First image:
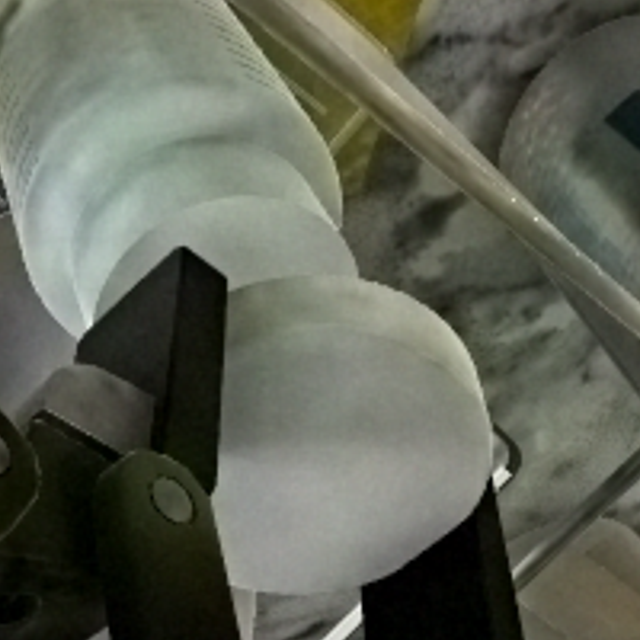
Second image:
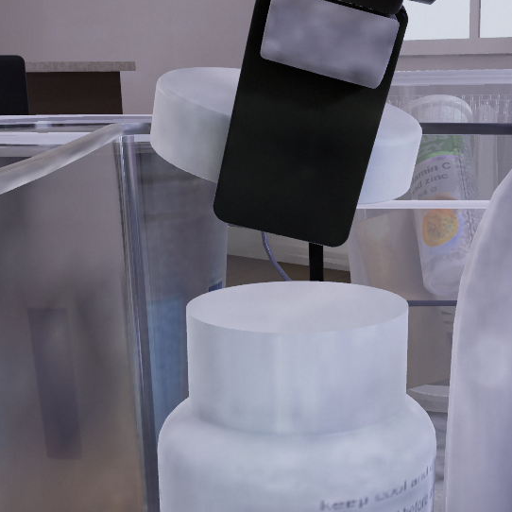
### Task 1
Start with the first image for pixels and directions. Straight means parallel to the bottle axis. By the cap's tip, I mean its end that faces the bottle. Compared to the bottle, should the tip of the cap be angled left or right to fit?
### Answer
Left.
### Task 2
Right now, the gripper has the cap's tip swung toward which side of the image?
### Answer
Right
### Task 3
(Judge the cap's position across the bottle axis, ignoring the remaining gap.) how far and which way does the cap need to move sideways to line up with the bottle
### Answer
2.7 mm left
